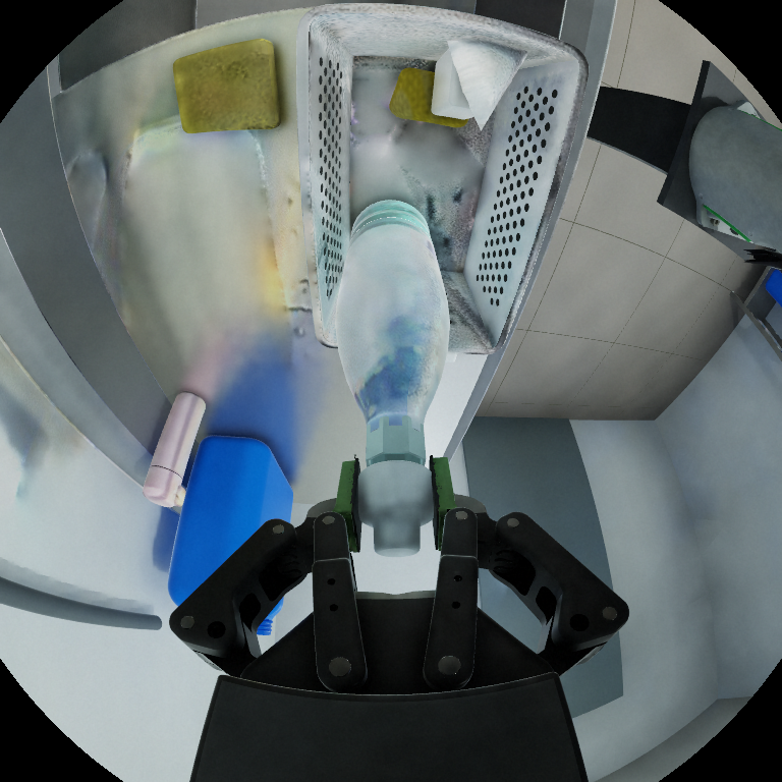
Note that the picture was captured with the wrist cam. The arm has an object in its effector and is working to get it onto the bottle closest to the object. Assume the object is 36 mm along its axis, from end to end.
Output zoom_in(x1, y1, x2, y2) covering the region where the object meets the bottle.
zoom_in(290, 450, 450, 610)
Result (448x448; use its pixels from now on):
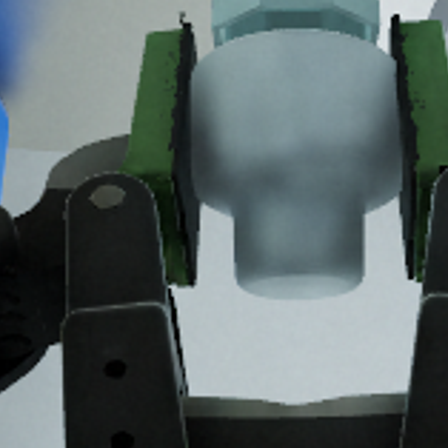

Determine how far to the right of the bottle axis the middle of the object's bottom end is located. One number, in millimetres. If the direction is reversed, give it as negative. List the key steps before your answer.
Leading end at [295, 77], bottle at [295, 42]
Gap along the axis ≈ 5.4 mm
Pushed straight on, it lands at [295, 47]
Its miss has a component of 0.9 px to the left
Scale that way ≈ 6.0 px/mm
Offset = 0.9 / 6.0 = 0.2 mm
=> -0.2

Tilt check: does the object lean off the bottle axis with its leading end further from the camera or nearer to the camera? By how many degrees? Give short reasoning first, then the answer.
If it were straight, the object would be seen about 67° from end-on
It's seen about 63° from end-on
Its tail end leans 67 - 63 = 4° nearer to the camera, so its leading end points further from the camera
=> 4° further

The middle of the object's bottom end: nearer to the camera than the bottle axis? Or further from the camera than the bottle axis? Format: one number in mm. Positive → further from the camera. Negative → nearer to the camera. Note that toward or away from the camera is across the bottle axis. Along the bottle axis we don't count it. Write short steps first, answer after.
Leading end at [295, 77], bottle at [295, 42]
Gap along the axis ≈ 5.4 mm
Pushed straight on, it lands at [295, 47]
Its miss has a component of 5.1 px further from the camera
Scale that way ≈ 2.56 px/mm
Offset = 5.1 / 2.56 = 2.0 mm
=> +2.0
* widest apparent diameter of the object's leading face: 209 px
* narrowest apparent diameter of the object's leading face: 95 px
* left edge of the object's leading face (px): [190, 78]
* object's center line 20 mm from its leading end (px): [297, 190]
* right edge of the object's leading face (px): [400, 73]
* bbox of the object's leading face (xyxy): [191, 24, 400, 119]
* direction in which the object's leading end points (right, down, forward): [-0.01, -0.74, 0.67]
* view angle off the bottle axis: 64°
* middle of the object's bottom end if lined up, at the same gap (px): [296, 72]
